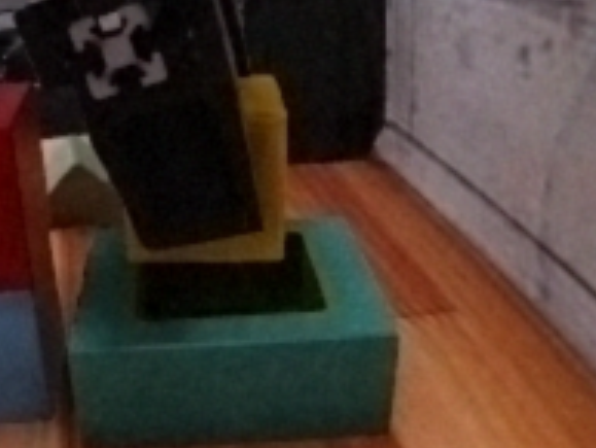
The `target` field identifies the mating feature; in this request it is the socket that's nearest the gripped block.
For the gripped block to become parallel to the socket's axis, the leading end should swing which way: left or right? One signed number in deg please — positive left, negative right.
-2

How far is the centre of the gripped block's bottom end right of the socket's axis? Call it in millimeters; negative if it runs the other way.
-3.5

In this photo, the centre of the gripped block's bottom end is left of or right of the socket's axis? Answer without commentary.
Left

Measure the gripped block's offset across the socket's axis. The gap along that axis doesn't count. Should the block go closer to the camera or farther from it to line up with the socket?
Closer

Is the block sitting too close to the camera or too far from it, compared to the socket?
Too far

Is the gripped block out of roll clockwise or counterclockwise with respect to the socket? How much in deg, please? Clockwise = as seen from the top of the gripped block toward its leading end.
Clockwise, 3°

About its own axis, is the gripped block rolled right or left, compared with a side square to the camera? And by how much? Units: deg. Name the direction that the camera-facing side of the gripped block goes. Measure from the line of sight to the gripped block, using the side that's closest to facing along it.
Left, 1°

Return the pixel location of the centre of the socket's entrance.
(225, 272)

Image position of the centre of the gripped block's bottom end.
(205, 232)

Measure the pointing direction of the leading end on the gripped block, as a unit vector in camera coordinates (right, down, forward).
[0.06, 0.86, 0.51]

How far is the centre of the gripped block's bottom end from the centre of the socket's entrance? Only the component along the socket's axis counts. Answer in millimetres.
3.0 mm

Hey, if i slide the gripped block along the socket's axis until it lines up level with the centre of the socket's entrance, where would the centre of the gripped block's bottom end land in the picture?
(206, 245)
